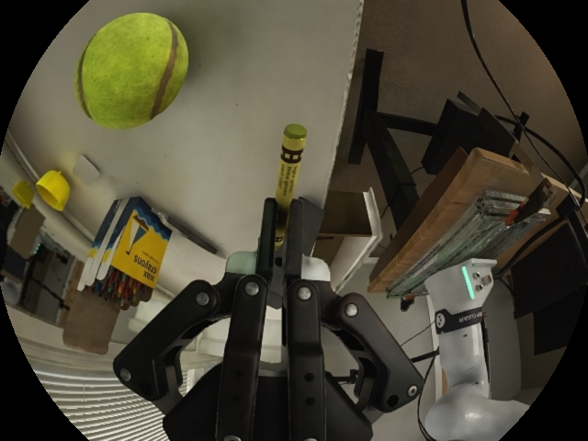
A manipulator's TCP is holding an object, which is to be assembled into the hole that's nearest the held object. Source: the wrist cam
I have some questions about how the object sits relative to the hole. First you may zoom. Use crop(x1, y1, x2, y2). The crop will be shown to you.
crop(230, 200, 330, 300)
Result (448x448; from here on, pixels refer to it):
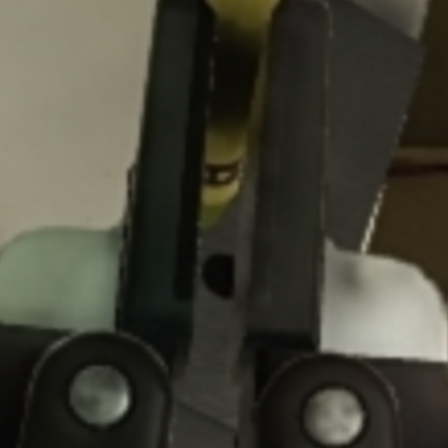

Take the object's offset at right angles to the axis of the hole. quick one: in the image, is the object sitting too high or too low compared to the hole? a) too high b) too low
a

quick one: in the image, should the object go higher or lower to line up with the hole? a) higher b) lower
b

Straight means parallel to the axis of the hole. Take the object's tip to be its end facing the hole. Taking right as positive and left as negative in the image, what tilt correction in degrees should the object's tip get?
-16°

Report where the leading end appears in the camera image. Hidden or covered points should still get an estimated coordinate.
(204, 220)

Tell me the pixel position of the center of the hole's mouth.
(224, 275)

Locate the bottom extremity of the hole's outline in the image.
(224, 298)

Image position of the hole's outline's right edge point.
(247, 279)

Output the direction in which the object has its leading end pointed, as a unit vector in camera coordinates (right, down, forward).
[-0.14, 0.55, 0.82]

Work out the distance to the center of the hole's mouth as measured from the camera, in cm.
14.9 cm

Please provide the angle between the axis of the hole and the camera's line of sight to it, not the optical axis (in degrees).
30

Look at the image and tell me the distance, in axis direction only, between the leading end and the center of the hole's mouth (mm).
8.3

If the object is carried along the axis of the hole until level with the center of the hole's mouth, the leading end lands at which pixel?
(187, 240)

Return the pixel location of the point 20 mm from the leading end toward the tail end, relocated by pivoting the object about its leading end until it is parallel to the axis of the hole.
(256, 162)

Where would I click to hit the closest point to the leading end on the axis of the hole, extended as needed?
(244, 257)
